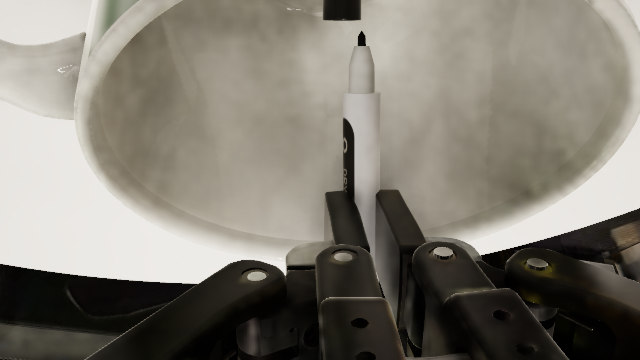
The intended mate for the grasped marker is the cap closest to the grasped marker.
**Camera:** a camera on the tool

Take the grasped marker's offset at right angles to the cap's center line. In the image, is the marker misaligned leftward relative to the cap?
No
